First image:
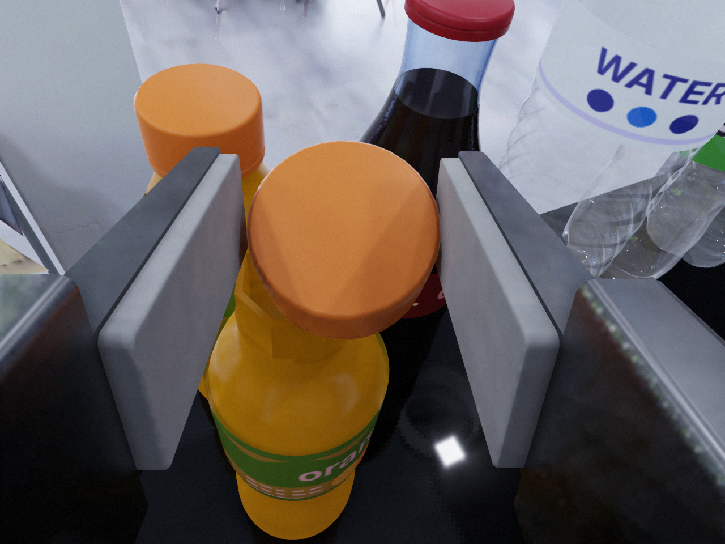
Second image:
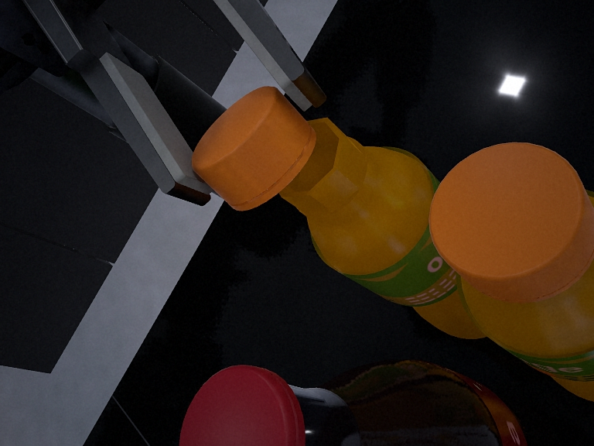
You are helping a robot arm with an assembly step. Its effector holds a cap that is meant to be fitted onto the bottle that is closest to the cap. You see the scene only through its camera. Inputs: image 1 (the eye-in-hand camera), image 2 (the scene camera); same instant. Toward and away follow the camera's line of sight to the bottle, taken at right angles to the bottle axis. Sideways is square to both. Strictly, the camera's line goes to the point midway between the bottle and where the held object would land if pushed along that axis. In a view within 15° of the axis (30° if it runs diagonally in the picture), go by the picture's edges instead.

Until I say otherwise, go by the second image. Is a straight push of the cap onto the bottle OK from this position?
Not yet. Swing the cap's back end 9 degrees down in the image and 19 degrees closer to the camera, pivoting on its leading end. Shift the cap 8.2 mm up in the image and 1.8 mm closer to the camera. Then guide it straight on.
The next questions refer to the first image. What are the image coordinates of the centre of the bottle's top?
[300, 273]
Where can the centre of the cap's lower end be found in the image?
[344, 257]
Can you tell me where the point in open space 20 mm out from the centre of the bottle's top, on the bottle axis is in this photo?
[301, 202]
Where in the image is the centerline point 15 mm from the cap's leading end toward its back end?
[344, 229]
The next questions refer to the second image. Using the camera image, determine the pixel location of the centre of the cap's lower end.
[272, 168]
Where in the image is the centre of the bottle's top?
[304, 157]
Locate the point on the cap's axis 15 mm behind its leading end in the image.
[237, 132]
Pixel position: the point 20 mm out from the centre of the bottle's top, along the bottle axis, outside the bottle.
[261, 122]
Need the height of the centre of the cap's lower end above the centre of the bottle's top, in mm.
5.5 mm
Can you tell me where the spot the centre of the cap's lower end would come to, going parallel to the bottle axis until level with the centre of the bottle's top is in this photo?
[284, 176]
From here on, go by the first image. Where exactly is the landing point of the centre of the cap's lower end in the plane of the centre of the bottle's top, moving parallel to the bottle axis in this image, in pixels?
[341, 274]
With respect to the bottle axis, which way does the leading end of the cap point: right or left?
Right
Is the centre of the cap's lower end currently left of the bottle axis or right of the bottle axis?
Right
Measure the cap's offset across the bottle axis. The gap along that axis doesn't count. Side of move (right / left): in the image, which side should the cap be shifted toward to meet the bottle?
Left
